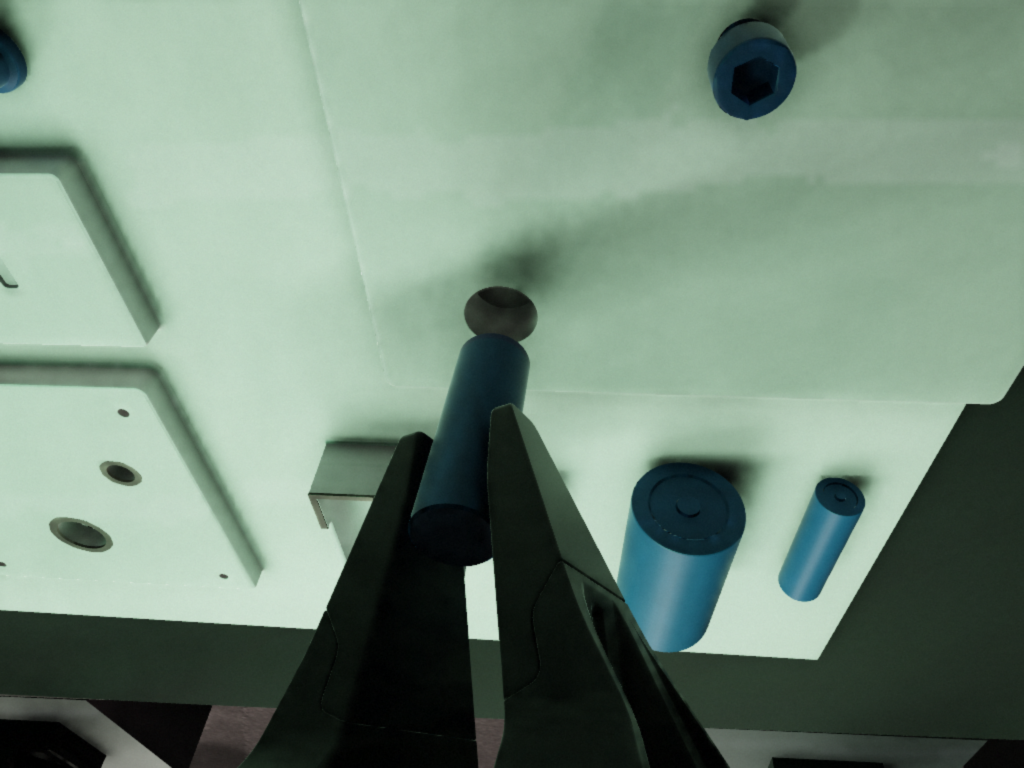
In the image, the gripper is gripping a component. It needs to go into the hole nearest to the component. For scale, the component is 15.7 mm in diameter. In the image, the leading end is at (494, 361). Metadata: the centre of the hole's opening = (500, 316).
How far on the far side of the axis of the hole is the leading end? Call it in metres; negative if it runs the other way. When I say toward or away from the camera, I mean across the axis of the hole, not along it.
+0.0018
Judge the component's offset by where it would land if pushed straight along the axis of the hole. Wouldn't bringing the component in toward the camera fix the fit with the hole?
Yes
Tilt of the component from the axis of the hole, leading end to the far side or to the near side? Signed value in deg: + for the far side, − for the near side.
+6
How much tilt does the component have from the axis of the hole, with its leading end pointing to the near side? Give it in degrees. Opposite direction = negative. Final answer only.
-6
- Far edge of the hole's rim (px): (496, 343)
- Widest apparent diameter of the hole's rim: 73 px
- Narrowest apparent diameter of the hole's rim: 56 px
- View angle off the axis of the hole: 39 deg
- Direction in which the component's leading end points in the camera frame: [0.12, -0.62, 0.78]
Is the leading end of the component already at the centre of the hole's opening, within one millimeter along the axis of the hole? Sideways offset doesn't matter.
No
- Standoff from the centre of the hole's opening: 0.0134 m
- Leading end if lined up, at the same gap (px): (495, 355)
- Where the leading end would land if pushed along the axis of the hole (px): (500, 322)
